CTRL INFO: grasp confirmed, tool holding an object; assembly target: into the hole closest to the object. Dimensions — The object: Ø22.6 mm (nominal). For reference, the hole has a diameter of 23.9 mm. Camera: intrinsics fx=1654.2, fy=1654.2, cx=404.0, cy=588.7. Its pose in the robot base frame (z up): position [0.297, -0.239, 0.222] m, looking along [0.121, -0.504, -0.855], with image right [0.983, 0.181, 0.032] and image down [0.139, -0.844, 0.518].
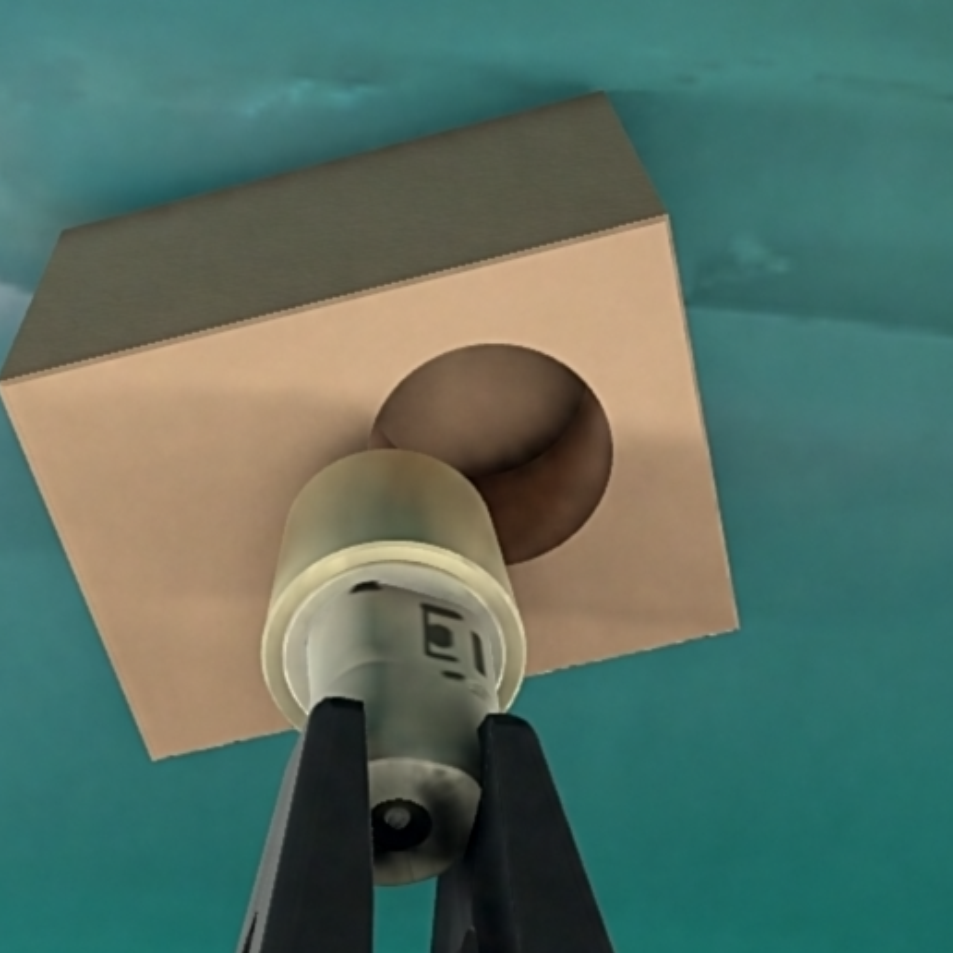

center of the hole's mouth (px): (490, 459)
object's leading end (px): (388, 542)
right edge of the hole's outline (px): (615, 446)
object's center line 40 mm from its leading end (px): (401, 816)
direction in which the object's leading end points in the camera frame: [-0.03, -0.53, 0.85]
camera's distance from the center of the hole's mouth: 15.9 cm
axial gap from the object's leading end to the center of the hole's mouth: 7 mm
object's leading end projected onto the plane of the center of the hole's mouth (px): (387, 509)
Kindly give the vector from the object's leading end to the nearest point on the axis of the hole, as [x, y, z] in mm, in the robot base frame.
[8.8, 6.9, 0.0]
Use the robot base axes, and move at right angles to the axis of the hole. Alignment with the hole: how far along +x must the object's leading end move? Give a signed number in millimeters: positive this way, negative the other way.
9
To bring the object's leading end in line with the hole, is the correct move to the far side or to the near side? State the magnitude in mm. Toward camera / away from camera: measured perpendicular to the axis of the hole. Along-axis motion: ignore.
near side, 4 mm
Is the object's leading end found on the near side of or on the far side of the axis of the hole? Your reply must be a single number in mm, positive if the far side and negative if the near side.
4
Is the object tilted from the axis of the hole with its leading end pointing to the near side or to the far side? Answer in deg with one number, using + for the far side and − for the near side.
-1
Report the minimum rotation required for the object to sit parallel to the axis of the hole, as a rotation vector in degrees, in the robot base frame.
[-1, 0, 0]
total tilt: 1 degree
